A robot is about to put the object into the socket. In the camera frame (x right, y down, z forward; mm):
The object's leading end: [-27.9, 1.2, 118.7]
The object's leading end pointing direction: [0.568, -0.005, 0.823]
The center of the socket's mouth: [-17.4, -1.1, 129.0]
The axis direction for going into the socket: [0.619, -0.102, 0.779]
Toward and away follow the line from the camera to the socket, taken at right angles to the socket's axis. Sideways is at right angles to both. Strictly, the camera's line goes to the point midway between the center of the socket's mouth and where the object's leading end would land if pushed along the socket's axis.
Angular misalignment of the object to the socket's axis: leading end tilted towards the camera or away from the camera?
Away
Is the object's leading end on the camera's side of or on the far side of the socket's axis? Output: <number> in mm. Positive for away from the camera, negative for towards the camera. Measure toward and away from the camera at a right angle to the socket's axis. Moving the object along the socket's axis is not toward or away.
1.8
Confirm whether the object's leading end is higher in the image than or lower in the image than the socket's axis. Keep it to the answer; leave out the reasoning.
Lower
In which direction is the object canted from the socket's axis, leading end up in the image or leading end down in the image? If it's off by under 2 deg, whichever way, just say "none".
Down
